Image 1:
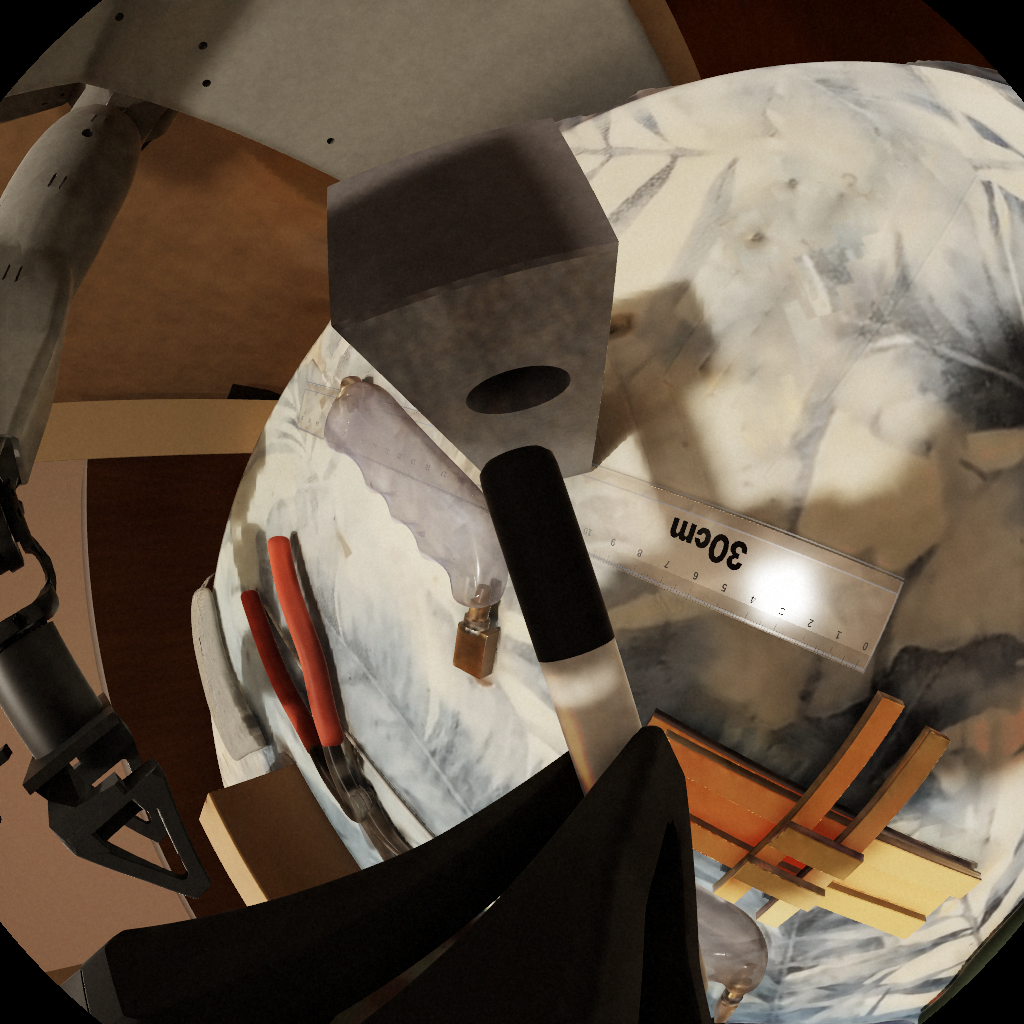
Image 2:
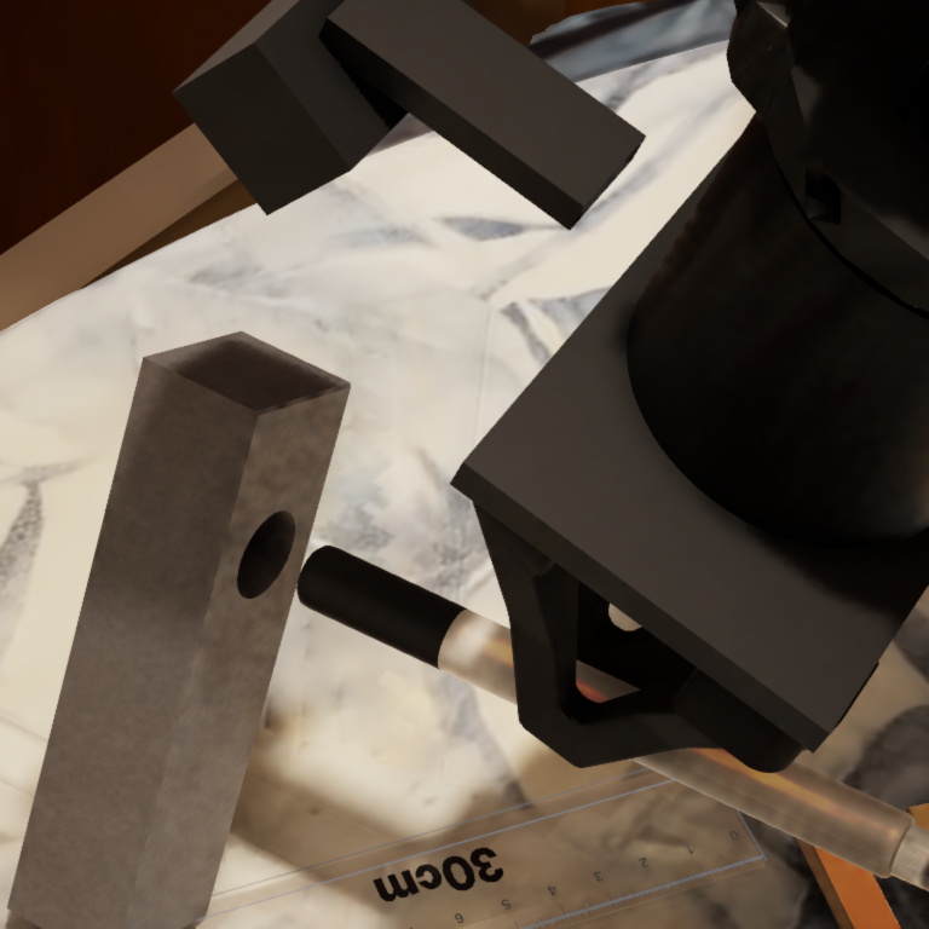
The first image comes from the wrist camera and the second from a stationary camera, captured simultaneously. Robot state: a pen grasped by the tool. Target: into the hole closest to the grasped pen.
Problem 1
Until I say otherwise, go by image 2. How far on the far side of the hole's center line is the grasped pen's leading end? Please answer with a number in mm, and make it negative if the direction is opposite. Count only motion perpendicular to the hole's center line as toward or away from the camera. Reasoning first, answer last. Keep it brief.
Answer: Image 2: leading end at [310, 572], hole at [266, 554]
Image 1: leading end at [513, 458], hole at [518, 391]
Let g be the gap along the axis, d the offset away from image 2's camera, and s the offset downward in image 2
s ≈ -0.8 mm
In image 2 it looks 8.6 mm out along the axis: 0.9 g + 0.44 d = 8.6
In image 1 it looks -3.3 mm across the axis (right is positive): 0.91 d - 0.41 s = -3.3
Solving: g = 11.5 mm, d = -4.0 mm
Final answer: -4.0
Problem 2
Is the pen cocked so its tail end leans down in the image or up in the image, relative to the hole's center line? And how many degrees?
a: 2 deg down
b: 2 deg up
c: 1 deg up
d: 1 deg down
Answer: b
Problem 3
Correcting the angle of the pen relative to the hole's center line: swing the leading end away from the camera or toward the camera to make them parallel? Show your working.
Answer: If it were straight, the pen would be seen about 65° from end-on
It's seen about 69° from end-on
Its tail end leans 69 - 65 = 4° away from the camera, so its leading end points toward the camera
Final answer: Away
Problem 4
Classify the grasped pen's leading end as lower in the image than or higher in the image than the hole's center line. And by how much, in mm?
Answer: Higher, 0.8 mm
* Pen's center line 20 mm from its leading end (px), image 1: [555, 582]
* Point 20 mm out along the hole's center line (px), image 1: [548, 507]
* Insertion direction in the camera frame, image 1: [-0.23, -0.96, 0.15]
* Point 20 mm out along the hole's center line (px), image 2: [354, 599]
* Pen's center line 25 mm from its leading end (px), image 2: [428, 627]
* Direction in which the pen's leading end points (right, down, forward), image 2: [-0.86, -0.39, 0.32]
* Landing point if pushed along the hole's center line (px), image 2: [260, 546]
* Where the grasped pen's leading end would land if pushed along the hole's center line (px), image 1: [497, 391]
